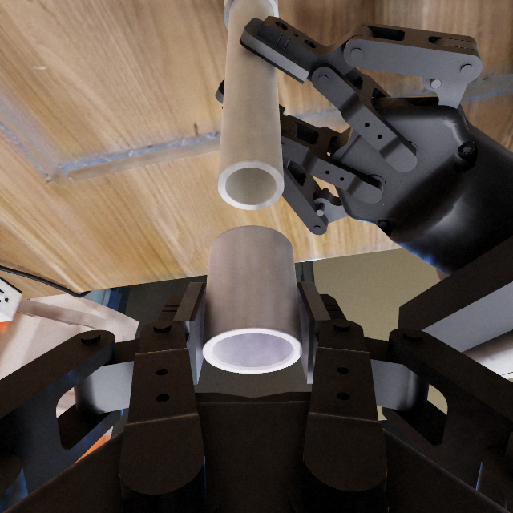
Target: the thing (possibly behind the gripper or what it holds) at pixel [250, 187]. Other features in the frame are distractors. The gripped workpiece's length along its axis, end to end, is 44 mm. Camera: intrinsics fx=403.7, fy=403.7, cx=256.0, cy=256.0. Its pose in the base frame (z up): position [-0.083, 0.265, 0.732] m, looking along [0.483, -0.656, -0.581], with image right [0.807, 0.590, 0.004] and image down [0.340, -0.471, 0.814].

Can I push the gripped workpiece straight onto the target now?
Not yet. Swing the gripped workpiece's rear end 3° to the far side, pivoting on its leading end. Shift the gripped workpiece 16.4 mm to the near side. Then push it straight on.

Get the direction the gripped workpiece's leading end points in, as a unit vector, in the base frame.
[0.02, -0.06, -1.00]

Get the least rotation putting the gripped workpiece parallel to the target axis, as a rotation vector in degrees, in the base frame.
[3, 1, 0]

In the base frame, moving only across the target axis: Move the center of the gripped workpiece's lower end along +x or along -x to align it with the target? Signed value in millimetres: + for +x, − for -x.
-9.8

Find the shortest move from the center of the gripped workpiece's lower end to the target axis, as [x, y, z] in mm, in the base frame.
[-9.8, 13.2, 0.0]

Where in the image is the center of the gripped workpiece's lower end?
(251, 253)

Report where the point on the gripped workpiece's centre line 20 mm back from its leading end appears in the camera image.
(251, 294)

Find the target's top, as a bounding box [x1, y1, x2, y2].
[217, 162, 283, 210]

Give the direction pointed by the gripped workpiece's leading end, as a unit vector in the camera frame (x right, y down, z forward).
[-0.02, -0.78, 0.63]

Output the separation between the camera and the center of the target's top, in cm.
16.4 cm

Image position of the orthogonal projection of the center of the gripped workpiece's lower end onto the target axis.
(250, 227)

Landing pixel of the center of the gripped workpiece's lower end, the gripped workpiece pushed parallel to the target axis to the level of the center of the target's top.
(251, 215)

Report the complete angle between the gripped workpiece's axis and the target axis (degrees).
4
